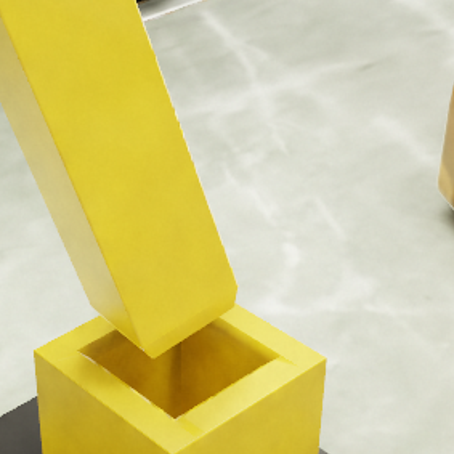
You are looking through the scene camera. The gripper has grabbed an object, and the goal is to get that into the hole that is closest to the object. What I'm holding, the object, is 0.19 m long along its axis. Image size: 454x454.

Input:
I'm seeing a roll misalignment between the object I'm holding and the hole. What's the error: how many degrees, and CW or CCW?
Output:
11° CW
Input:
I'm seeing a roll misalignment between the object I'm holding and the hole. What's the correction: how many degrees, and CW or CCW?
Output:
11° CCW
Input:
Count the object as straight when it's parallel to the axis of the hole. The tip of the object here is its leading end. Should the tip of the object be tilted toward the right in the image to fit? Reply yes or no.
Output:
no
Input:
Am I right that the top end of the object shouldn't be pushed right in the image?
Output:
No
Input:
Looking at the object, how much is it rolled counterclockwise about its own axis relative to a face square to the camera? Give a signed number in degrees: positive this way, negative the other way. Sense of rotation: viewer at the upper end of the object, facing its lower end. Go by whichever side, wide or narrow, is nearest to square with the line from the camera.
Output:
19
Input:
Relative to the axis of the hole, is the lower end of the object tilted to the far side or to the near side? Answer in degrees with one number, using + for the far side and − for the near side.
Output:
-1
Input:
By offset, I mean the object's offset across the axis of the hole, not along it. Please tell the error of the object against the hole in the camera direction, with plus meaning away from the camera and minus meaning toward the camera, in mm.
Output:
+1.8 mm
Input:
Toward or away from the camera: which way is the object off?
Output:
Away from the camera
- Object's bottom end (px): [170, 315]
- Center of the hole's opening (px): [177, 353]
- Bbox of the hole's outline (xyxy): [82, 296, 275, 417]
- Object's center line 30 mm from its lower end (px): [85, 105]
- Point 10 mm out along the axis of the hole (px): [177, 287]
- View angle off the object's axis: 57°
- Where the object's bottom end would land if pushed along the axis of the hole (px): [170, 344]
